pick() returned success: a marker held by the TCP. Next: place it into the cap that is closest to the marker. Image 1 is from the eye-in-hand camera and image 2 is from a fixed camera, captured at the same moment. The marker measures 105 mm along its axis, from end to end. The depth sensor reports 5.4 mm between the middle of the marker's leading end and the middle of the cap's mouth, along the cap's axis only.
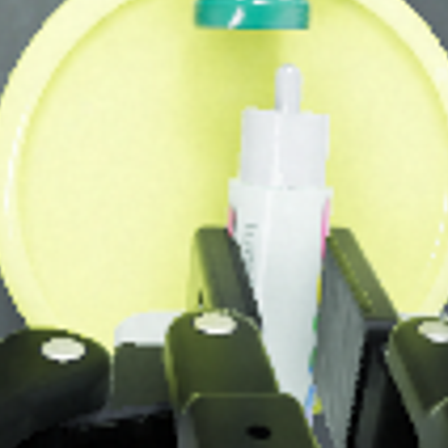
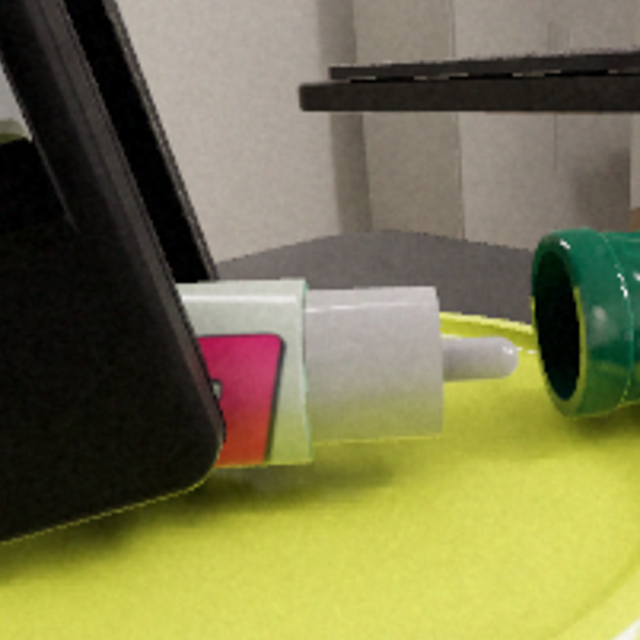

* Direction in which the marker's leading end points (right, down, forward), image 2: [0.99, -0.05, 0.10]

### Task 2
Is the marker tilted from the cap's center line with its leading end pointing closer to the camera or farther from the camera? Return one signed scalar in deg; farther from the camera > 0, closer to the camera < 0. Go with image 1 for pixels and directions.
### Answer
3.3

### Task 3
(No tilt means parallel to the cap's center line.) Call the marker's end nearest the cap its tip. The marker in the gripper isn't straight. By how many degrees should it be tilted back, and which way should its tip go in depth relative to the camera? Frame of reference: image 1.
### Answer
3.3°, tip toward the camera
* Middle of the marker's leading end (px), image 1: (289, 63)

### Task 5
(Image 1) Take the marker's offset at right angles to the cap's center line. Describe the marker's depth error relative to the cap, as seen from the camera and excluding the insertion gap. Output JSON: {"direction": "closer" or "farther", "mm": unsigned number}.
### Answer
{"direction": "farther", "mm": 1.4}

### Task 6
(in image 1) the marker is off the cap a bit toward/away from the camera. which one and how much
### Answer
away, 1.4 mm
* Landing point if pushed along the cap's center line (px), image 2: (575, 350)
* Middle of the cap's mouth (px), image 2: (555, 325)
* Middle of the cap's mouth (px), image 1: (251, 28)

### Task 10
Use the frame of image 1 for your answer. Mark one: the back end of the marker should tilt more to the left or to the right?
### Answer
right
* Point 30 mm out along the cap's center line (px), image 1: (250, 220)

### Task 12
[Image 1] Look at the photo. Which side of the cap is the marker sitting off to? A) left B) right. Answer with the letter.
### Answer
B

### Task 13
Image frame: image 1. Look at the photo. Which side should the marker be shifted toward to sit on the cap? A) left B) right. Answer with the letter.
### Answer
A
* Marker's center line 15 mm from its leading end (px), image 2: (352, 365)
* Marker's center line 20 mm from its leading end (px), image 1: (281, 191)
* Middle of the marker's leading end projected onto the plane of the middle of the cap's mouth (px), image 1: (289, 29)
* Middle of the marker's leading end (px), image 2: (518, 357)

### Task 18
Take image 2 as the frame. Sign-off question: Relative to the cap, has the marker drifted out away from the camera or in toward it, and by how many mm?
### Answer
In toward the camera, 5.5 mm

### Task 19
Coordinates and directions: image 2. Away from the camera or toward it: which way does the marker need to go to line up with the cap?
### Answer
away
